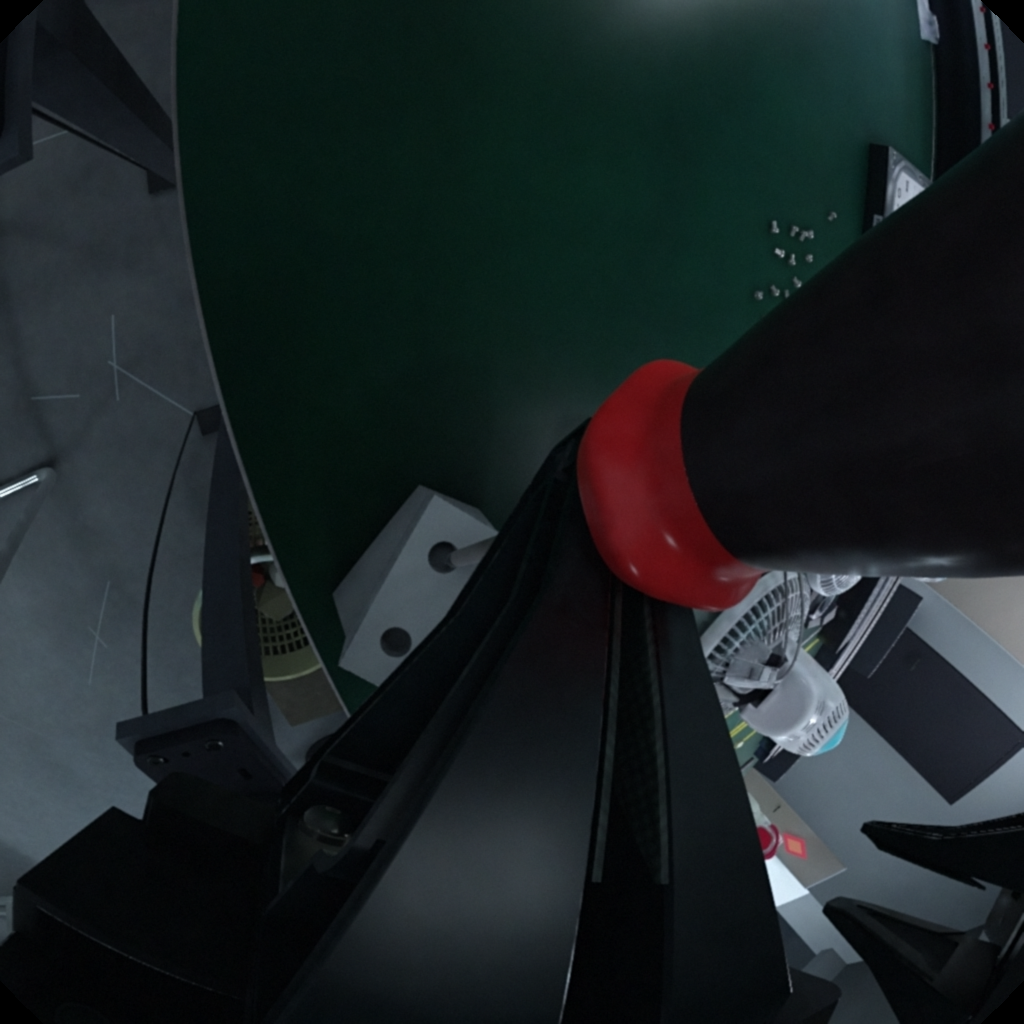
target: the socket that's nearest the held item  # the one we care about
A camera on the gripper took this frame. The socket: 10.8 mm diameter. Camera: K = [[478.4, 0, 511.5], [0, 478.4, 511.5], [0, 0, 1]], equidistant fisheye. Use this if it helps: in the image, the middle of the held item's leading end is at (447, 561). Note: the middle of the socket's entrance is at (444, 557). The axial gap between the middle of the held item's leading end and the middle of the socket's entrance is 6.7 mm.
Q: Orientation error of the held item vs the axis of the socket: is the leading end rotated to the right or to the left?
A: left
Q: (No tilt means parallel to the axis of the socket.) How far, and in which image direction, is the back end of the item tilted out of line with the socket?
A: 7° to the right
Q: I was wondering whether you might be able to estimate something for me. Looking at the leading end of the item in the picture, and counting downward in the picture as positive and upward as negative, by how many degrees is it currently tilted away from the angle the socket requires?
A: +11°
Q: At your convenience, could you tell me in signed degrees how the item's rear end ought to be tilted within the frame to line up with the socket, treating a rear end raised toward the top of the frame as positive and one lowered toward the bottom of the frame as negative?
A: -11°
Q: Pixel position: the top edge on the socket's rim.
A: (443, 541)
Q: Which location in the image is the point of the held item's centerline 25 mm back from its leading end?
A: (469, 554)
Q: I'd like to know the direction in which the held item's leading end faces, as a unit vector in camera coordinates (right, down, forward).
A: [-0.37, 0.18, 0.91]
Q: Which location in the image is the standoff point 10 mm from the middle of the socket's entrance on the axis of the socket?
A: (447, 561)
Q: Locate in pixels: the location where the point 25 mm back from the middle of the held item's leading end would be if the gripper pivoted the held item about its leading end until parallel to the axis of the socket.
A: (458, 573)
